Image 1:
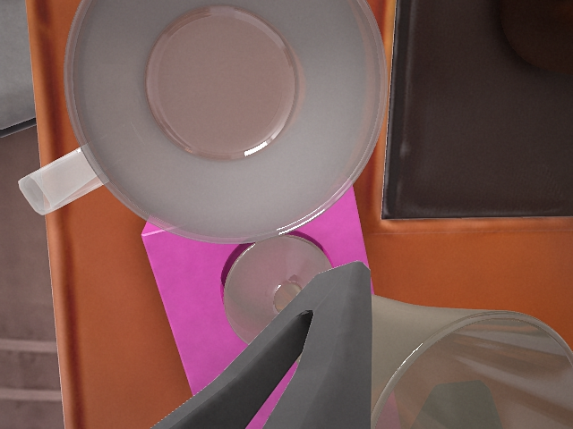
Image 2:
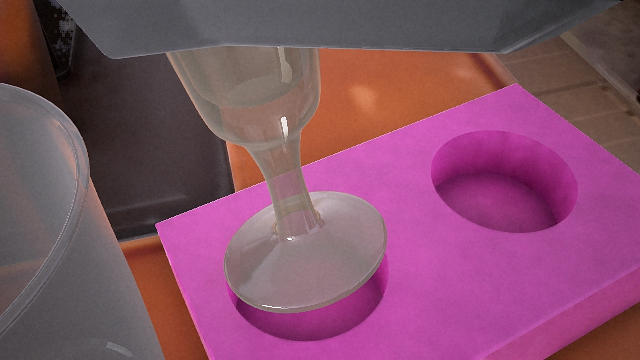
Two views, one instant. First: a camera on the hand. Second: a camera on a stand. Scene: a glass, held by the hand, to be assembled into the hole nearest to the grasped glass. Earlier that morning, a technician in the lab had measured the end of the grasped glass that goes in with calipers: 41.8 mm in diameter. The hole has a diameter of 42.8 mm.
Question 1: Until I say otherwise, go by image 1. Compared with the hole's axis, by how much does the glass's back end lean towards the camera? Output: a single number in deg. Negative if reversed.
4.3
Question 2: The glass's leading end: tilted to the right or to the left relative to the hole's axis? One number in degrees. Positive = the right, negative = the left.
-15.0
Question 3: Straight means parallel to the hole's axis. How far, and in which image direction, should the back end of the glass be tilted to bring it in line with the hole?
15.0° to the left
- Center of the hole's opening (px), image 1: (278, 284)
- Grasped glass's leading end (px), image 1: (280, 292)
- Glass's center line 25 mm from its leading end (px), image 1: (308, 311)
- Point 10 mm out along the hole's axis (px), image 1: (282, 295)
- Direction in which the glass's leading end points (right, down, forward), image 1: [-0.36, -0.09, 0.93]
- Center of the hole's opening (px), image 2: (307, 266)
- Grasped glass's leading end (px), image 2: (305, 248)
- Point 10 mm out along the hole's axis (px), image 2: (305, 242)
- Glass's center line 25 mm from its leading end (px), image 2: (279, 168)
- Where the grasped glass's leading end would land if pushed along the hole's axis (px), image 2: (306, 267)
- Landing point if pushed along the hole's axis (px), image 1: (277, 284)
